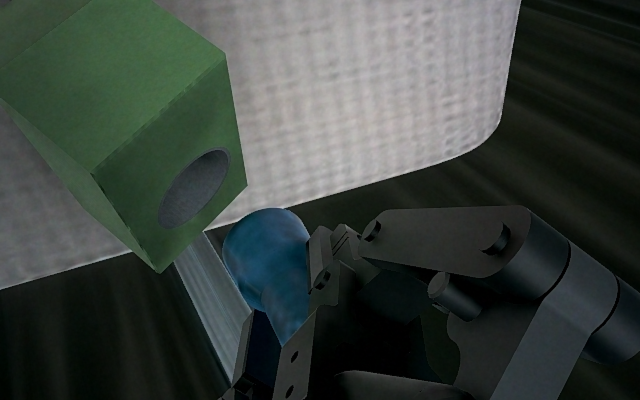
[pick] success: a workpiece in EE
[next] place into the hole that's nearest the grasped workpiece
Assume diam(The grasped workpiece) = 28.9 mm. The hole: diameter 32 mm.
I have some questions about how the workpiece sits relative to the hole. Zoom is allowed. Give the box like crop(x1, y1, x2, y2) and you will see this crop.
crop(140, 60, 450, 370)
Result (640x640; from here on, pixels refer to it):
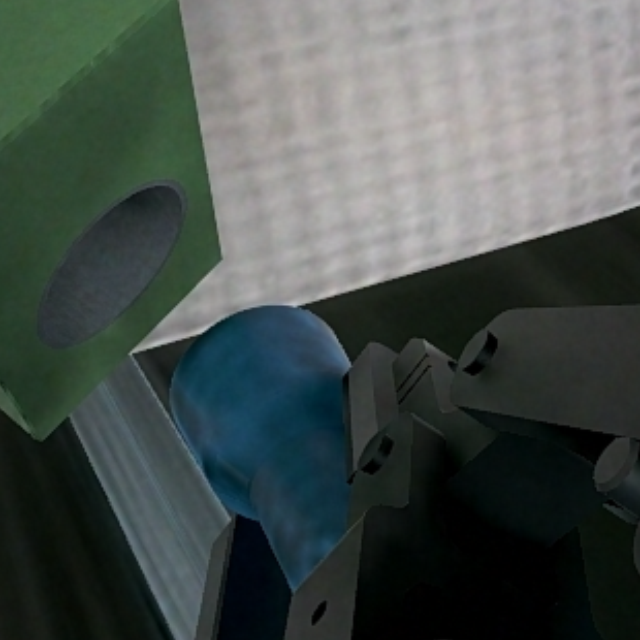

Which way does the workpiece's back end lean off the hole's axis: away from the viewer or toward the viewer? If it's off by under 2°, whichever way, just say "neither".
Toward

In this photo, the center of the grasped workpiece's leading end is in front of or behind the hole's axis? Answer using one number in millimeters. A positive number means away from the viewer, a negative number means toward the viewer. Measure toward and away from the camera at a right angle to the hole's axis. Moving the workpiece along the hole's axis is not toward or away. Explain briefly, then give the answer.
Leading end at (257, 380), hole at (115, 265)
Gap along the axis ≈ 31.7 mm
Pushed straight in, it lands at (114, 265)
Its miss has a component of 0.2 px away from the viewer
Scale that way ≈ 2.47 px/mm
Offset = 0.2 / 2.47 = 0.1 mm
=> 0.1

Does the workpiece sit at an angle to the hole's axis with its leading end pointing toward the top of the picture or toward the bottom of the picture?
Up
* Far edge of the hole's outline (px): (143, 288)
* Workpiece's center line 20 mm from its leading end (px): (299, 457)
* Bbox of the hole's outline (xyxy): [43, 185, 181, 341]
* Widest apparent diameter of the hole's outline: 193 px
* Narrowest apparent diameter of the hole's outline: 79 px
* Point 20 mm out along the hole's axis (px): (203, 336)
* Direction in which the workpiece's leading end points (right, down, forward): [-0.38, -0.52, 0.76]
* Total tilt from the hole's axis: 38°
